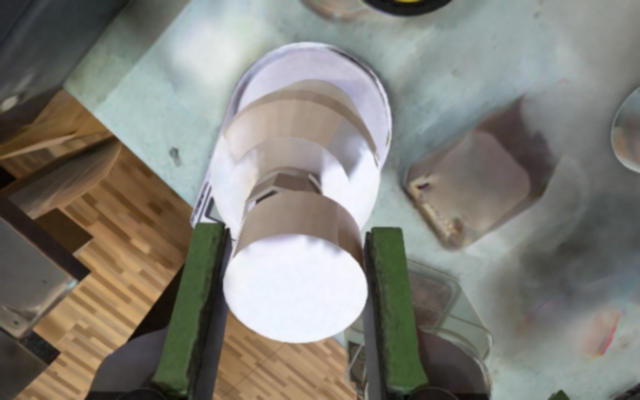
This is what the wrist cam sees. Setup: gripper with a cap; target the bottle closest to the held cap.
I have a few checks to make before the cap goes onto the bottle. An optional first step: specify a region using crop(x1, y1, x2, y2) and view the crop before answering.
crop(160, 110, 390, 340)
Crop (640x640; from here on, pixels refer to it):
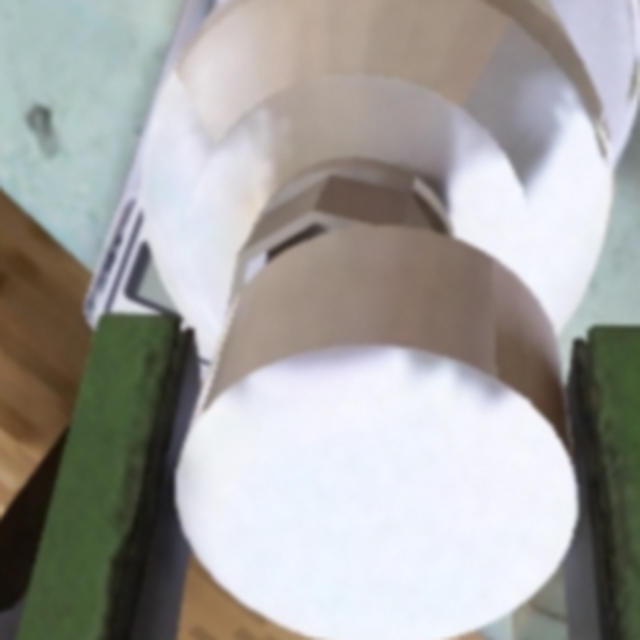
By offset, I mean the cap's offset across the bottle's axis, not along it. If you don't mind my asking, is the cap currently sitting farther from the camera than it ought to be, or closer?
closer
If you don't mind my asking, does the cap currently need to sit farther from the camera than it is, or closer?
farther
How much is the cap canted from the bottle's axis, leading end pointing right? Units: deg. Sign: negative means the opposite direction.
-3
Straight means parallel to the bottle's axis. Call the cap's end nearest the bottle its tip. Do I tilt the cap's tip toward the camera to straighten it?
No.
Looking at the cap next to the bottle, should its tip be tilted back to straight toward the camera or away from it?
Its tip should be tilted back away from the camera.
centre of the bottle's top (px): [334, 321]
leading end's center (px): [389, 373]
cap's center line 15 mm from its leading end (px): [379, 480]
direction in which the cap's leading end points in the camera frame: [0.02, -0.51, 0.86]
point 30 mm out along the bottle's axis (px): [298, 442]
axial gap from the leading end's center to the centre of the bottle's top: 25.8 mm
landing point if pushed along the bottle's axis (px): [404, 281]
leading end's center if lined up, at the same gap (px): [304, 421]
